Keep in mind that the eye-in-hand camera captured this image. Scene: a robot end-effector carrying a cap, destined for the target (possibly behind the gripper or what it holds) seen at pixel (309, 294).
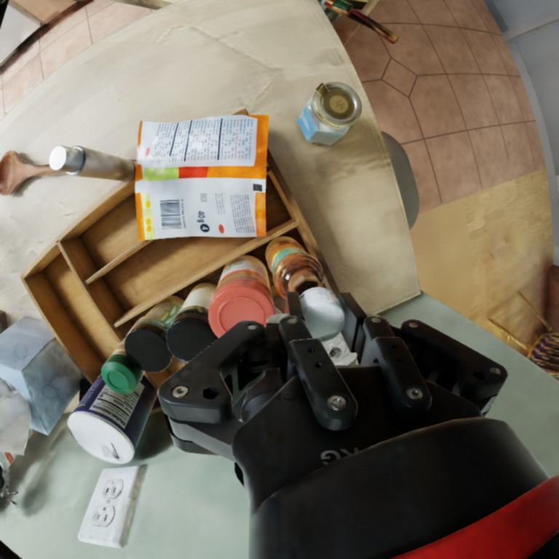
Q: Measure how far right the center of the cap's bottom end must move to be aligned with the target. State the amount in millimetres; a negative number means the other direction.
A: -1

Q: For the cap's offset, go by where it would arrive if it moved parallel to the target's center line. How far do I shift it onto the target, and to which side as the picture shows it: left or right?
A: 1 mm to the left

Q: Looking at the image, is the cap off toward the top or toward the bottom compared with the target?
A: It's off toward the bottom of the image.
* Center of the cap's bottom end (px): (316, 308)
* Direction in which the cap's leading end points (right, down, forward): [-0.04, -0.28, 0.96]
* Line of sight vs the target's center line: 23 degrees
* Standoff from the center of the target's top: 19 mm
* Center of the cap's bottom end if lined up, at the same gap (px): (315, 304)
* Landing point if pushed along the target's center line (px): (310, 298)
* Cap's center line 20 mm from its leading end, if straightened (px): (324, 321)
